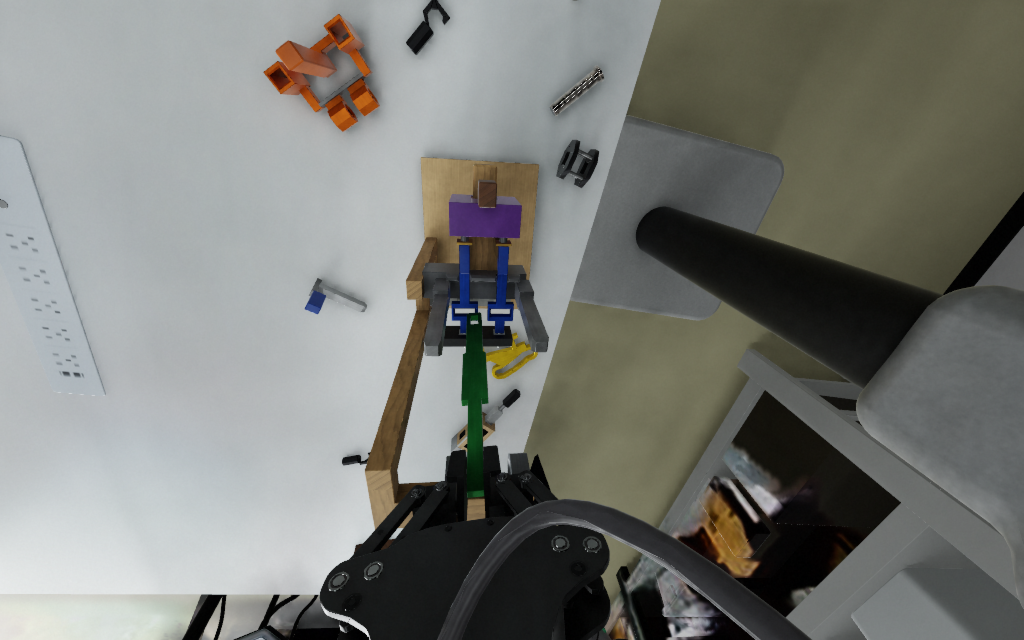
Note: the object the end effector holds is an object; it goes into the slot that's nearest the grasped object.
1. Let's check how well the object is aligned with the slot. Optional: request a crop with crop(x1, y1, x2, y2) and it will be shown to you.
crop(430, 290, 530, 390)
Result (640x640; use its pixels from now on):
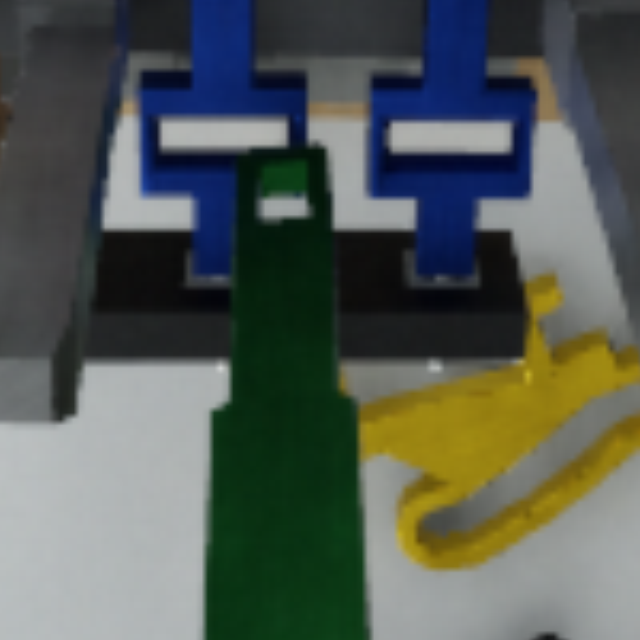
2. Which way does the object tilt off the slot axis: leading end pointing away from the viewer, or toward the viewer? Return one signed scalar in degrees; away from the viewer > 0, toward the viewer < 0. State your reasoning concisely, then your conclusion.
If it were straight, the object would be seen about 25° from end-on
It's seen about 31° from end-on
Its tail end leans 31 - 25 = 6° away from the viewer, so its leading end points toward the viewer
=> -6
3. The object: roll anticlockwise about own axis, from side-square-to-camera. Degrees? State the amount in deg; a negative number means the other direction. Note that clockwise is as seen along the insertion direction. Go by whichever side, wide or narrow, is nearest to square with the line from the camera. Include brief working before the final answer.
Across its leading end, its midline runs from [244, 154] to [322, 148]
Square to the camera, that would run from [244, 151] to [322, 151]
So it's rolled about 5° anticlockwise
=> 5
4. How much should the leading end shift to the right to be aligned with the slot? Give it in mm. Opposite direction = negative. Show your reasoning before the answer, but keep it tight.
Leading end at [283, 151], slot at [222, 144]
Gap along the axis ≈ 1.7 mm
Pushed straight in, it lands at [283, 145]
Its miss has a component of 60.5 px to the right
Scale that way ≈ 7.65 px/mm
Offset = 60.5 / 7.65 = 7.9 mm
=> -7.9
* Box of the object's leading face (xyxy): [243, 138, 323, 164]
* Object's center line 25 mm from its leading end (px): [284, 257]
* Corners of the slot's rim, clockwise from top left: [153, 119], [291, 119], [290, 168], [154, 168]
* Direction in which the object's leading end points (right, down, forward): [-0.09, -0.53, 0.84]
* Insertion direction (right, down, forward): [-0.10, -0.44, 0.89]
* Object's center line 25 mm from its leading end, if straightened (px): [285, 239]
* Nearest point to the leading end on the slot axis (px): [222, 149]
